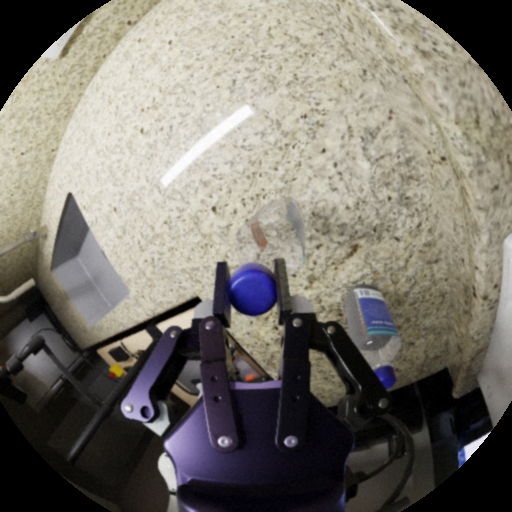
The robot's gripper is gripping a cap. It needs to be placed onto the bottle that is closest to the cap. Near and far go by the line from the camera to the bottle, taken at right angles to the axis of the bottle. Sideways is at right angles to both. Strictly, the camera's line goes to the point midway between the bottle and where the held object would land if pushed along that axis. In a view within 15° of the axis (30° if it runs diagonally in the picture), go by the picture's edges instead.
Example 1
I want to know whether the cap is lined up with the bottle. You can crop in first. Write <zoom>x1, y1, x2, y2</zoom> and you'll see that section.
<zoom>210, 220, 310, 320</zoom>
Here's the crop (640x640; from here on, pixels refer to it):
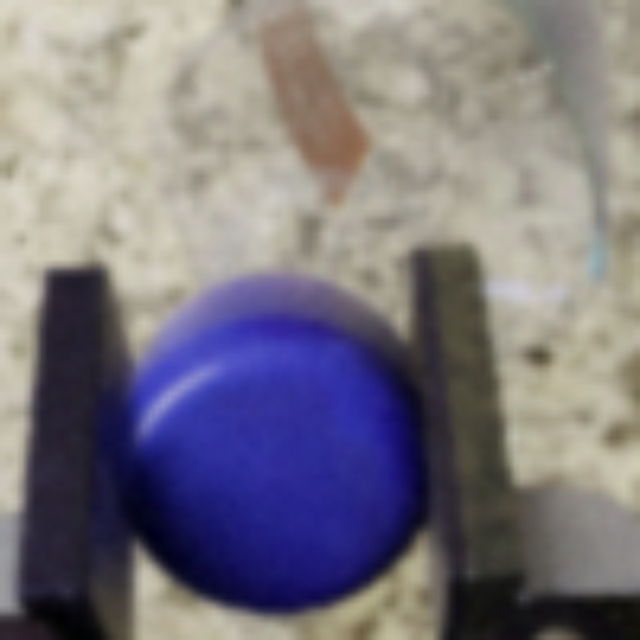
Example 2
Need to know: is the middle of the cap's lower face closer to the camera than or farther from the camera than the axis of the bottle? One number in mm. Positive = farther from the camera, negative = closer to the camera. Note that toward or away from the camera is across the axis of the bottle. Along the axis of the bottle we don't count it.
-0.4
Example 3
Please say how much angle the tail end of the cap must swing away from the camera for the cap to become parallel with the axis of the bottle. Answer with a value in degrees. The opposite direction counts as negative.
16.0
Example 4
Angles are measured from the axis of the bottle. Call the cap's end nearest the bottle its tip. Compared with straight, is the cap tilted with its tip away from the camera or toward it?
It's tilted with its tip away from the camera.
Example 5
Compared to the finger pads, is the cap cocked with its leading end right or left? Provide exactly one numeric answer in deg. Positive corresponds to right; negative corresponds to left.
0.1
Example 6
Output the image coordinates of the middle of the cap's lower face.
[277, 412]
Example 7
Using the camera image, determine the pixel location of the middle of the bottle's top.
[328, 301]
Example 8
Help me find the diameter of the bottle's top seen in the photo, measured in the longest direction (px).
244 px
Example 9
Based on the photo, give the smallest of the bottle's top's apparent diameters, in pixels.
211 px
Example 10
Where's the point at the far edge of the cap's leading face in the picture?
[228, 534]
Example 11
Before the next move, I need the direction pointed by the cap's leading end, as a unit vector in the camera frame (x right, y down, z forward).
[0.00, -0.23, 0.97]
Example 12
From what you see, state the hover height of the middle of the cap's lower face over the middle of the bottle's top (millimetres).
25.9 mm
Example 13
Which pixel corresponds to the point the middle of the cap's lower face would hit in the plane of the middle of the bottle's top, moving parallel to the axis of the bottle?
[329, 298]
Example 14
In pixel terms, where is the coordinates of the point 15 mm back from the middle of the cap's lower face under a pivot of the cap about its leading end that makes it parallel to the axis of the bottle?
[239, 496]
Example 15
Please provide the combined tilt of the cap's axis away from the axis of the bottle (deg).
17.7 degrees
